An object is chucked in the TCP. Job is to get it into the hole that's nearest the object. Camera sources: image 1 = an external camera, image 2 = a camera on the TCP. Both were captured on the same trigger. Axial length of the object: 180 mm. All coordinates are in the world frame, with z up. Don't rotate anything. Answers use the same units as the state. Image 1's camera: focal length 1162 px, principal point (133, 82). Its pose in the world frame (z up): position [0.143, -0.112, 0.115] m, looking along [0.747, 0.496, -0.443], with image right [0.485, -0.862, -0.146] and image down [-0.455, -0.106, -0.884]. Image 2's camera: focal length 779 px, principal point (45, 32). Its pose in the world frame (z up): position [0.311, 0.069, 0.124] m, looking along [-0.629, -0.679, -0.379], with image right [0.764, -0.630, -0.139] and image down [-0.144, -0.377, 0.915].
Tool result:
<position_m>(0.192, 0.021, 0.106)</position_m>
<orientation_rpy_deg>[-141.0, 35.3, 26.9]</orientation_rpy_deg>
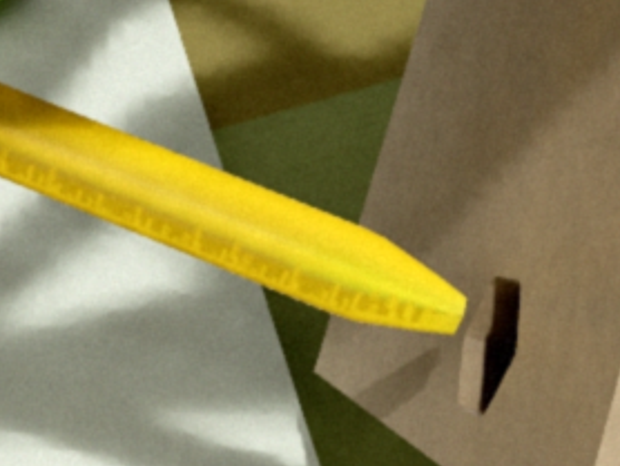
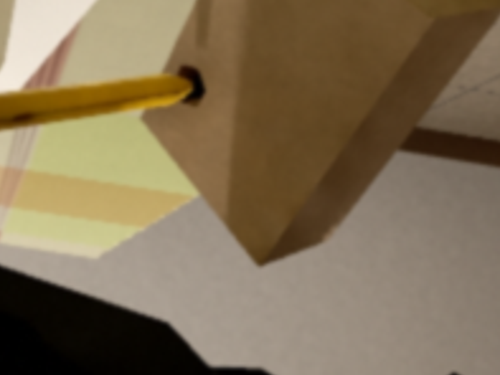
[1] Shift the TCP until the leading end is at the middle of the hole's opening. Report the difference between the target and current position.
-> (-0.001, -0.002, -0.001)
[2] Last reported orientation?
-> [-141.0, 35.3, 26.9]
